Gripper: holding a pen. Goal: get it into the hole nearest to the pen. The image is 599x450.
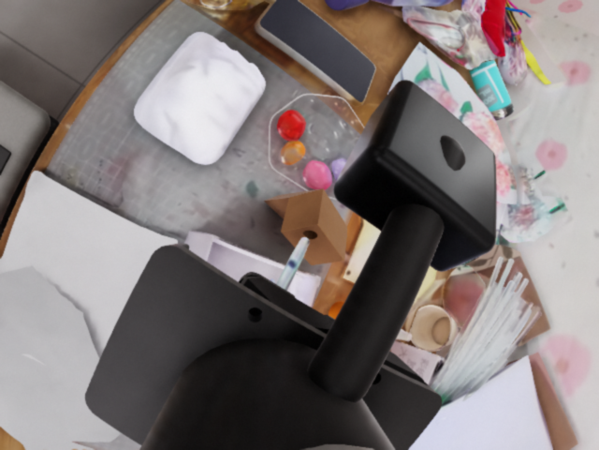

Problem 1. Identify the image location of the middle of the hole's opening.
(309, 234)
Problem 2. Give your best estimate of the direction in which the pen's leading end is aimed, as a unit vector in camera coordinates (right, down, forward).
[0.38, -0.69, 0.61]
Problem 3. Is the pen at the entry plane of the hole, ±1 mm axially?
no
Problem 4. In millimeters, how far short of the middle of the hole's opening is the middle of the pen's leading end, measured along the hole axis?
7.3 mm
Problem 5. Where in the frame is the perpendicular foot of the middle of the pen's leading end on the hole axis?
(308, 242)
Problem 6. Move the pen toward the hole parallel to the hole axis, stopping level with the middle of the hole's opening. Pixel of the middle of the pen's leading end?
(307, 230)
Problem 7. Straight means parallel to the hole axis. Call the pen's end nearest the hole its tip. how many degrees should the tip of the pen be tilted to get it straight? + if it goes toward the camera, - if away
+3°
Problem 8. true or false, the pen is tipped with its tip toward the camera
false
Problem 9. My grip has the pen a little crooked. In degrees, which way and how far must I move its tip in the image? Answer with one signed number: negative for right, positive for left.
13°
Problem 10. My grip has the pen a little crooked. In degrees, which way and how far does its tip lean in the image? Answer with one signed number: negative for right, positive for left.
-13°
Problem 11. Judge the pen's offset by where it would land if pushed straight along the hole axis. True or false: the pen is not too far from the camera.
True
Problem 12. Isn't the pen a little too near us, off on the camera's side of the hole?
Yes
